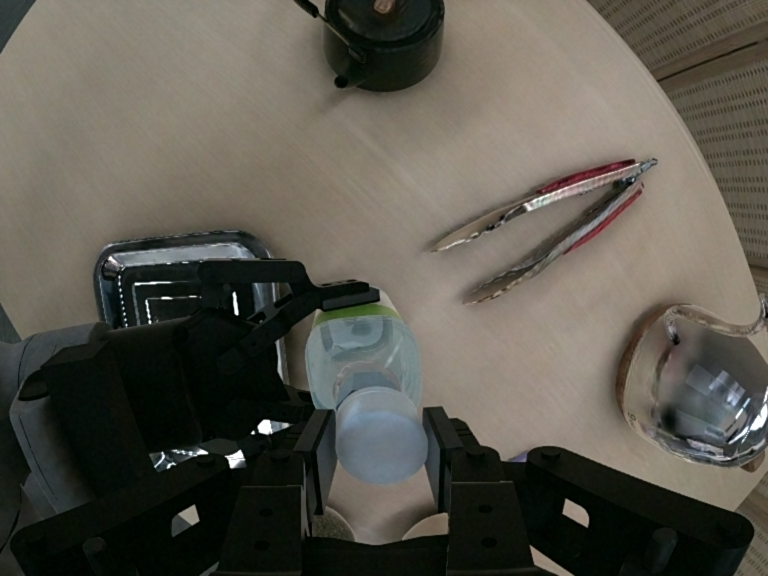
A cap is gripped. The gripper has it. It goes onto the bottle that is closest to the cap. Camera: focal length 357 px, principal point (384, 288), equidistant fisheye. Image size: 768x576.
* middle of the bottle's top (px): (367, 416)
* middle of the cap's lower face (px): (377, 423)
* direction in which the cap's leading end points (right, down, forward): [-0.01, -0.16, 0.99]
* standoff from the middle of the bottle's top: 1.1 cm
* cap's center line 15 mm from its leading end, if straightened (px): (377, 445)
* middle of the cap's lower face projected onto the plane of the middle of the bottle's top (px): (377, 408)
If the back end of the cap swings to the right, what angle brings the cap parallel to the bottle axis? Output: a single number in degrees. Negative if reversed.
1
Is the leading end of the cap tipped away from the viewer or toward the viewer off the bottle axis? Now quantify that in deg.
away, 2°
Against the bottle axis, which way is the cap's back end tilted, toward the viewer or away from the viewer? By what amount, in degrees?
toward, 2°
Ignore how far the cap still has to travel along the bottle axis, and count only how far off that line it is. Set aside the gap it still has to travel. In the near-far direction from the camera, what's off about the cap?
It's too near the camera.
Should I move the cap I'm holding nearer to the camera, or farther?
I should move it farther.
